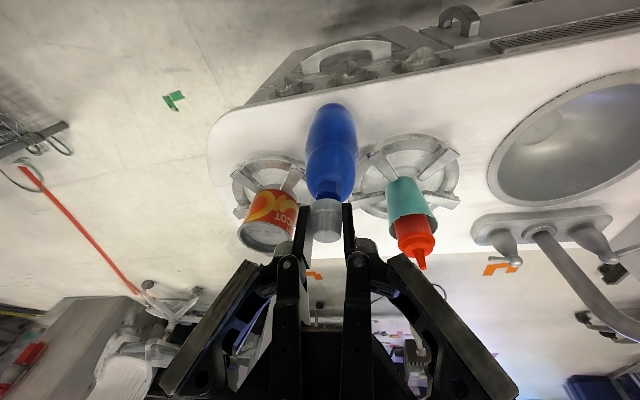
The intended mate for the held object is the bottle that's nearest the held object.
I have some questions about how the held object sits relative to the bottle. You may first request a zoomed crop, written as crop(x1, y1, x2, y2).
crop(280, 150, 380, 250)
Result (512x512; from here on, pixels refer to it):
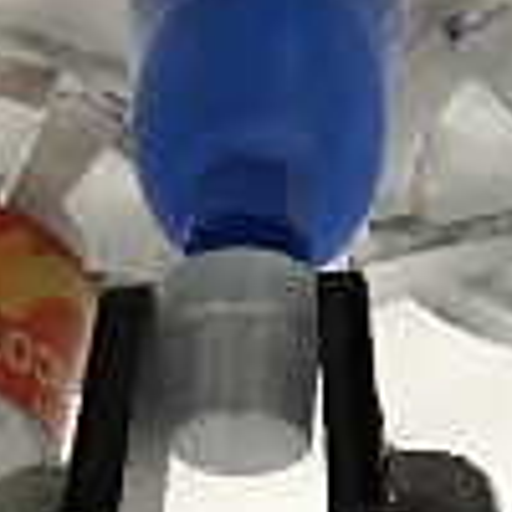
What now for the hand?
Swing the held object's back end 3 deg left and 10 deg towards the camera, pivoting on its leading end. Then slide it straight on.
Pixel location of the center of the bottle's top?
x=246, y=253
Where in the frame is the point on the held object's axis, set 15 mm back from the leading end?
x=239, y=390
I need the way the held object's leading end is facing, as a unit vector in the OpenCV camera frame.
[0.04, -0.80, 0.59]
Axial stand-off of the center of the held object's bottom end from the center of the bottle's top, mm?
9.1 mm
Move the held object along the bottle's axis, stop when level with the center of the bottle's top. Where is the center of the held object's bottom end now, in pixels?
x=245, y=253
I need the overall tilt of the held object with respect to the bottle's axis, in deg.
11
